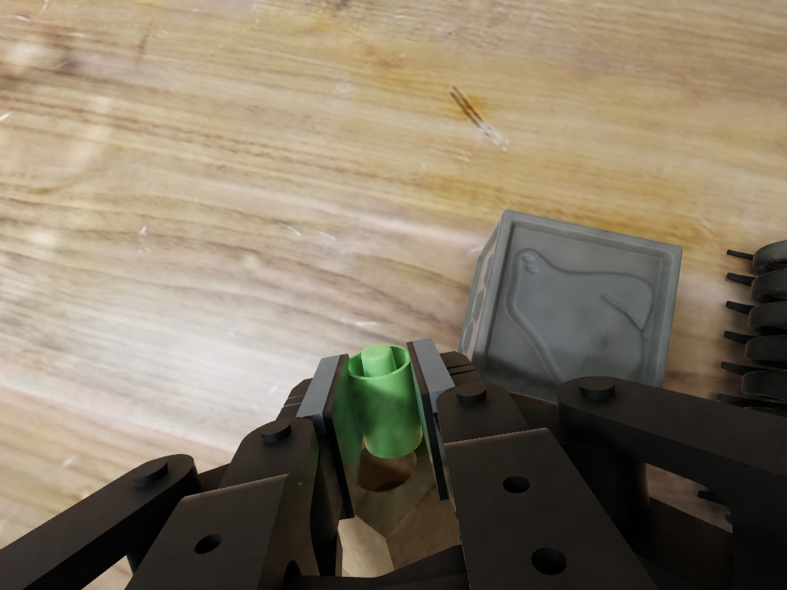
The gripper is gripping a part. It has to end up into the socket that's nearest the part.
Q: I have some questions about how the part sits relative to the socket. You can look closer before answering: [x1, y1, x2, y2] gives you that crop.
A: [270, 280, 520, 530]
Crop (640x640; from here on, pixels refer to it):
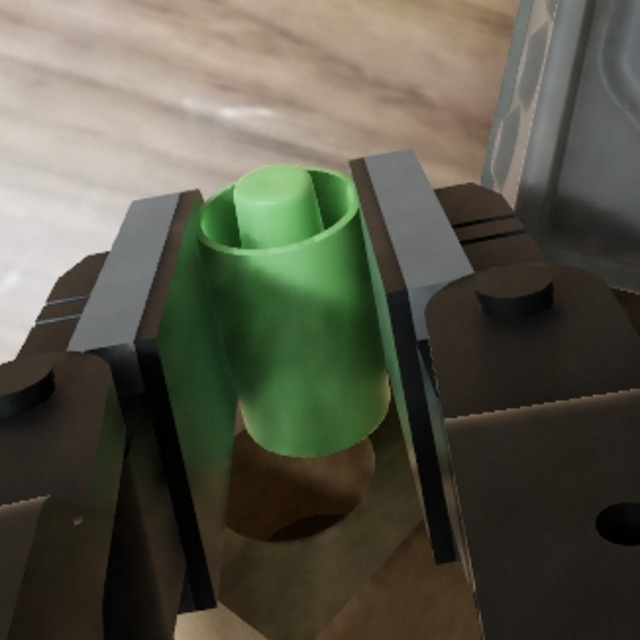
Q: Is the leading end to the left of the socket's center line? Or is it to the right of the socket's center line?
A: right
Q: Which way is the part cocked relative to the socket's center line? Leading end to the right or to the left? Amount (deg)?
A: left, 2°
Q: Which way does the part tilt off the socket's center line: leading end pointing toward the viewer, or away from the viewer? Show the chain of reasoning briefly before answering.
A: Leading end at [317, 405]
20 mm back along its center line: [284, 242]
If it were straight, that would be at [279, 251]
The difference has a component of 8.0 px away from the viewer
At about 5.8 px/mm, that's 8.0 / 5.8 = 1.4 mm
Its back end leans asin(1.4 / 20) = 4° that way, so its leading end points toward the viewer
Final answer: toward
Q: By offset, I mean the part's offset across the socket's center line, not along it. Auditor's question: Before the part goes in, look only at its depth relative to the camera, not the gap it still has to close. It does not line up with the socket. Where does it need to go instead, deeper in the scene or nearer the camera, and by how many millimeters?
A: Nearer the camera, 3.9 mm
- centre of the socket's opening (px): [291, 470]
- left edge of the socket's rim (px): [208, 495]
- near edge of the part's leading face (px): [331, 455]
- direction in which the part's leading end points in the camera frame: [0.17, 0.92, 0.34]
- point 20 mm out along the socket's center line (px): [250, 318]
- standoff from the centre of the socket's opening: 3.8 mm
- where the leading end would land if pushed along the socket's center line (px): [323, 432]
